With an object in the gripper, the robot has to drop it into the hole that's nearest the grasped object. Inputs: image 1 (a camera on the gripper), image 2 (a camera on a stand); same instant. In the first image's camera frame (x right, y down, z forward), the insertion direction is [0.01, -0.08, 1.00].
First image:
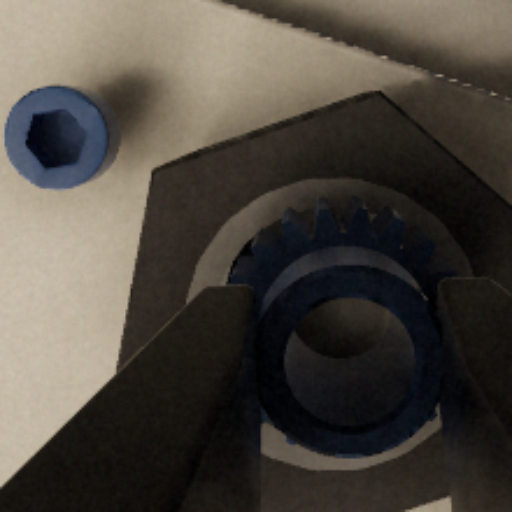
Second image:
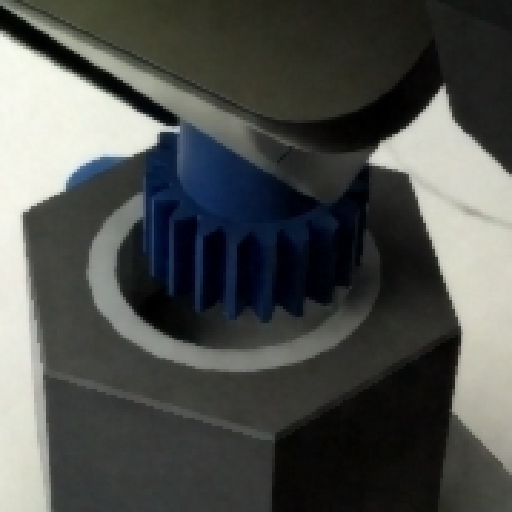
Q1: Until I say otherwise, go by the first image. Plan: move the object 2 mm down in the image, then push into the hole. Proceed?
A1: Yes. It's already straight, so go ahead.
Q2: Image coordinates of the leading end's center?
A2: [340, 307]
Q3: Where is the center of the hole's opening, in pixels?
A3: [333, 326]
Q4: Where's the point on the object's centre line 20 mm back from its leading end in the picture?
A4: [349, 362]
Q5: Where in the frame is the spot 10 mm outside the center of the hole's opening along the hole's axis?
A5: [335, 352]
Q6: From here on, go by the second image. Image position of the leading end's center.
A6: [252, 246]
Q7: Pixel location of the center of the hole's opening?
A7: [233, 266]
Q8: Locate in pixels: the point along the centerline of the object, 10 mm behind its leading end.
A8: [256, 172]
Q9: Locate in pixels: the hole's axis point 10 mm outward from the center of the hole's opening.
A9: [235, 193]
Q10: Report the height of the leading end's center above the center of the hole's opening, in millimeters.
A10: 2 mm
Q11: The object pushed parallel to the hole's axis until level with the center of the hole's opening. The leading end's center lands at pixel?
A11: [252, 257]
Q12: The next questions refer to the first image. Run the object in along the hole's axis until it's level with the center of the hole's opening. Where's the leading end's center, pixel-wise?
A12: [340, 304]
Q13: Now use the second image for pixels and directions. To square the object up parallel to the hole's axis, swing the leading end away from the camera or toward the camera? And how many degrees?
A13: toward, 0.4 degrees
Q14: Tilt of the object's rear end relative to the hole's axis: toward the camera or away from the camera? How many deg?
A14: toward, 0.4 degrees
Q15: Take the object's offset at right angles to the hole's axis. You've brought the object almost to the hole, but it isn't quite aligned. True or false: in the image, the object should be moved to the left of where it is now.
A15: True
